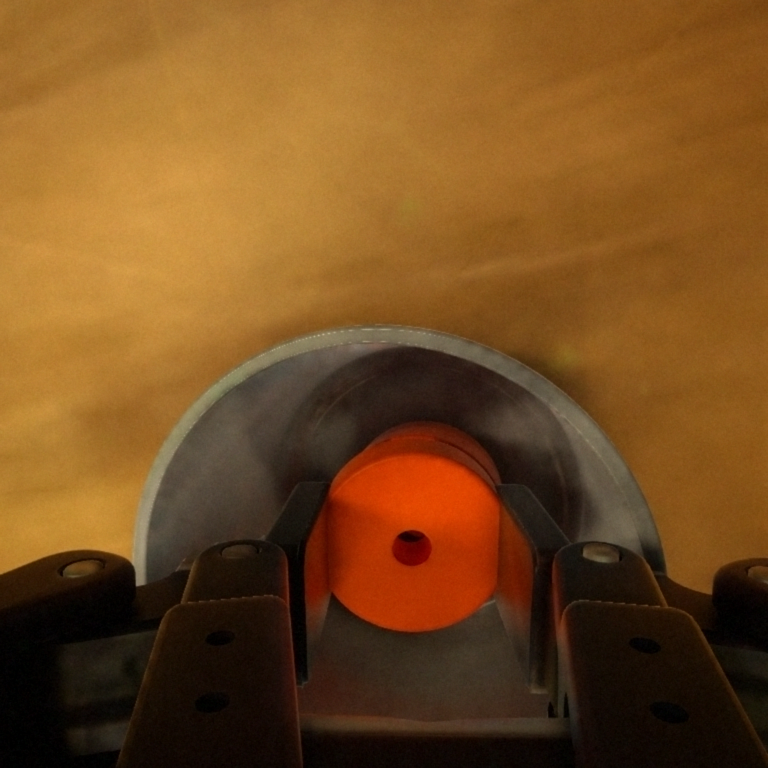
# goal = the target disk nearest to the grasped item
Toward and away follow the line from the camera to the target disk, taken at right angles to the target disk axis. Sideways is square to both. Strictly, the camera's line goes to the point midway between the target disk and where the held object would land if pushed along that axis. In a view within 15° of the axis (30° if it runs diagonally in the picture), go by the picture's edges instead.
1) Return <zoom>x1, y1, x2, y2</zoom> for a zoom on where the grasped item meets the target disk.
<zoom>250, 390, 550, 690</zoom>
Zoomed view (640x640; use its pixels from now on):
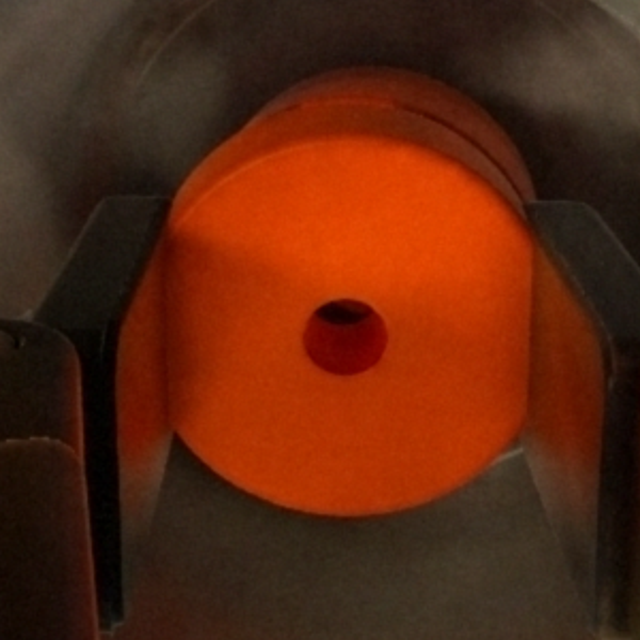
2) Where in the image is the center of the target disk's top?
(357, 278)
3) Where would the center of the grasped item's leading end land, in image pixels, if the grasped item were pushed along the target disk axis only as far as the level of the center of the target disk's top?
(355, 262)
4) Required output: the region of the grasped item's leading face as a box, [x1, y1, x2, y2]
[153, 100, 539, 457]
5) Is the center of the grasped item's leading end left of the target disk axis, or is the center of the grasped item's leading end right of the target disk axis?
left
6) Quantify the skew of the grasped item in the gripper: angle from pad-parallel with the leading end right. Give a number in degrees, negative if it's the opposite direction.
0
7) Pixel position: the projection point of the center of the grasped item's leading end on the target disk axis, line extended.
(347, 301)
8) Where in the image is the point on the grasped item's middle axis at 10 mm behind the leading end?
(348, 334)
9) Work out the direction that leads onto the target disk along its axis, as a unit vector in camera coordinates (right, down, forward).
[0.19, -0.14, 0.97]
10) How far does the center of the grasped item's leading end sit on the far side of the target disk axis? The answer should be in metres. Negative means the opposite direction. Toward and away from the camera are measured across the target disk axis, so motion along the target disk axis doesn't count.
-0.001
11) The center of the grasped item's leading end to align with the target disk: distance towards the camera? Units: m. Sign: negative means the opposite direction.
-0.001
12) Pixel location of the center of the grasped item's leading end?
(345, 284)
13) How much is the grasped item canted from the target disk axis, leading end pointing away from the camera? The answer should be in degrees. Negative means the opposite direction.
-1
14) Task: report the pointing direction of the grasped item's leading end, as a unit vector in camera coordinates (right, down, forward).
[0.02, -0.22, 0.97]
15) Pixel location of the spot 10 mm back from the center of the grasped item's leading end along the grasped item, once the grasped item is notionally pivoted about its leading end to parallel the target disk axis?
(329, 324)
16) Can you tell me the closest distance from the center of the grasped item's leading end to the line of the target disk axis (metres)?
0.002 m
